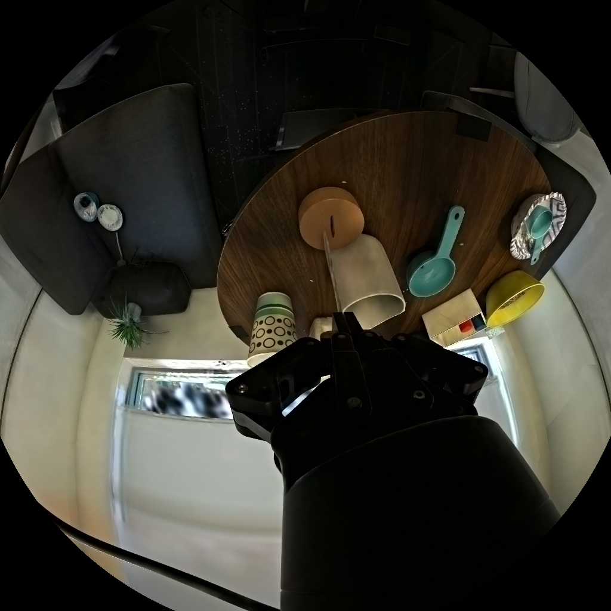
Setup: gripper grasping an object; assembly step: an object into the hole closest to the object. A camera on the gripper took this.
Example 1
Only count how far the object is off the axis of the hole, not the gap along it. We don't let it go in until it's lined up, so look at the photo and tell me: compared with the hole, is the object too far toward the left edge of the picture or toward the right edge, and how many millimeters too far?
Toward the left edge, 11.6 mm
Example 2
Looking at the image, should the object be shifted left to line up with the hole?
No
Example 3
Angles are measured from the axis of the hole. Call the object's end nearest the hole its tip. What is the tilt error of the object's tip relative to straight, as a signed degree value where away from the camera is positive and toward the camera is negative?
+10°
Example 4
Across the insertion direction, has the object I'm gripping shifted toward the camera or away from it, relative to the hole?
It has shifted away from the camera.
